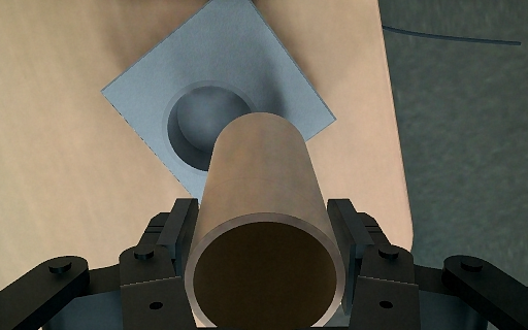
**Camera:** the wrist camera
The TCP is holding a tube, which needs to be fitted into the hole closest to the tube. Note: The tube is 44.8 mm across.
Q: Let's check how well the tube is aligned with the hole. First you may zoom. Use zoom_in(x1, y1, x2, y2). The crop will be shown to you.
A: zoom_in(60, 10, 380, 330)
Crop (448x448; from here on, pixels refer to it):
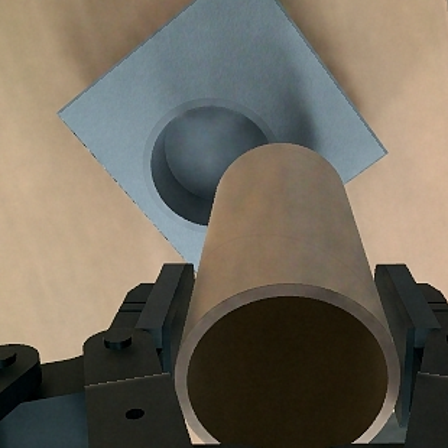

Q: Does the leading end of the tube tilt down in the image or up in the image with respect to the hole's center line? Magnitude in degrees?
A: 4° up

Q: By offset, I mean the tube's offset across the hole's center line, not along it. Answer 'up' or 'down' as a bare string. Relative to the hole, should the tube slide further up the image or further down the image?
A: up

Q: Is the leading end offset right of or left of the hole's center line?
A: Right
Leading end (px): (281, 207)
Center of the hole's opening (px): (212, 168)
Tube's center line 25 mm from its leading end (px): (282, 236)
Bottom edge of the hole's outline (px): (215, 226)
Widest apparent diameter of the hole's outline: 125 px
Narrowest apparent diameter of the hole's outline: 119 px
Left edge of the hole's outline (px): (150, 168)
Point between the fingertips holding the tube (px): (285, 308)
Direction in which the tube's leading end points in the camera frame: [-0.02, -0.37, 0.93]
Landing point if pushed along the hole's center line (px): (279, 184)
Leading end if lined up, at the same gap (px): (205, 188)
